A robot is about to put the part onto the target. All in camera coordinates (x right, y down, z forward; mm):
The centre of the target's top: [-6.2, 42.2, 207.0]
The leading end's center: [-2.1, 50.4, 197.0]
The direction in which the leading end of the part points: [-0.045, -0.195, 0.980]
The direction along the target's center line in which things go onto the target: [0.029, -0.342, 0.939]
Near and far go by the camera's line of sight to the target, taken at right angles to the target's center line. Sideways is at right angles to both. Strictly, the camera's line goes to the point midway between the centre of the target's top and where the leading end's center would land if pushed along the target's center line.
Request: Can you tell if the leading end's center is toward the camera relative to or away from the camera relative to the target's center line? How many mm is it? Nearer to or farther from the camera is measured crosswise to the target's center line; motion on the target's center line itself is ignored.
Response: Away, 3.9 mm
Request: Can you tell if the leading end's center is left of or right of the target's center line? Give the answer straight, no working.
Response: Right
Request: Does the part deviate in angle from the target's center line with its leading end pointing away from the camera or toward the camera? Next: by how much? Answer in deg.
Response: Away, 9°
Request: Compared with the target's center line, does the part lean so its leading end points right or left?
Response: Left
